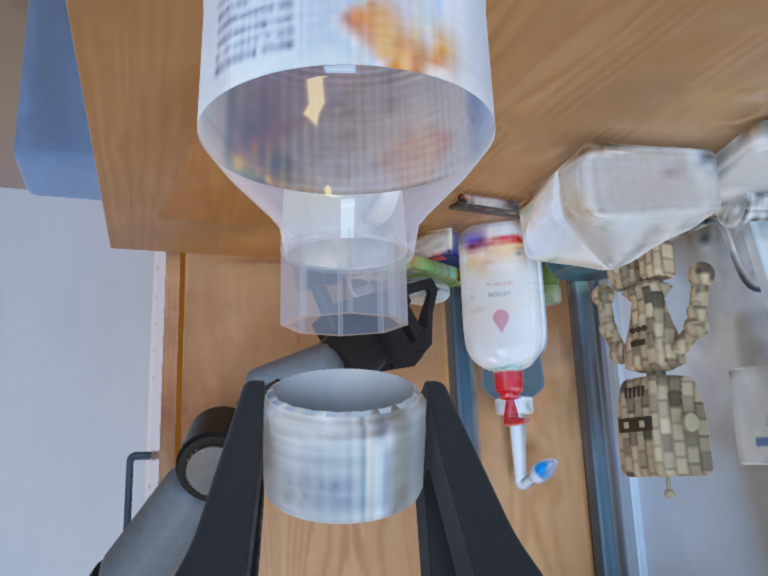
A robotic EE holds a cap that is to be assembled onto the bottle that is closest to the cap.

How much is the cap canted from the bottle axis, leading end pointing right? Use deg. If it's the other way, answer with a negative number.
1

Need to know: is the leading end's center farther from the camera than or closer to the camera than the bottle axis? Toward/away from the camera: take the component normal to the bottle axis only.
Closer

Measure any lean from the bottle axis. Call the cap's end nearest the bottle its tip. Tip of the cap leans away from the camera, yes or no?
No

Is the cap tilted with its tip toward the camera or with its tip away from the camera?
It's tilted 24° with its tip toward the camera.

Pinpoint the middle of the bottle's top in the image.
(344, 325)

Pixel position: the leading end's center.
(343, 388)

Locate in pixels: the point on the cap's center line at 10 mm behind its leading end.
(343, 441)

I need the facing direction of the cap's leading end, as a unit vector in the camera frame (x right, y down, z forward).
[0.01, -0.99, -0.17]

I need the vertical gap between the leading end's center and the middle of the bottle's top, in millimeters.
13

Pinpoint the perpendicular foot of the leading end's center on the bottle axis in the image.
(345, 391)

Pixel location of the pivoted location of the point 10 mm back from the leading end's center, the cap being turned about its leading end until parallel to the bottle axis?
(344, 445)

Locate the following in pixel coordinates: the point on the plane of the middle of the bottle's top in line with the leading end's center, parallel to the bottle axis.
(343, 318)

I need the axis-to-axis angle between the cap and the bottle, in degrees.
24
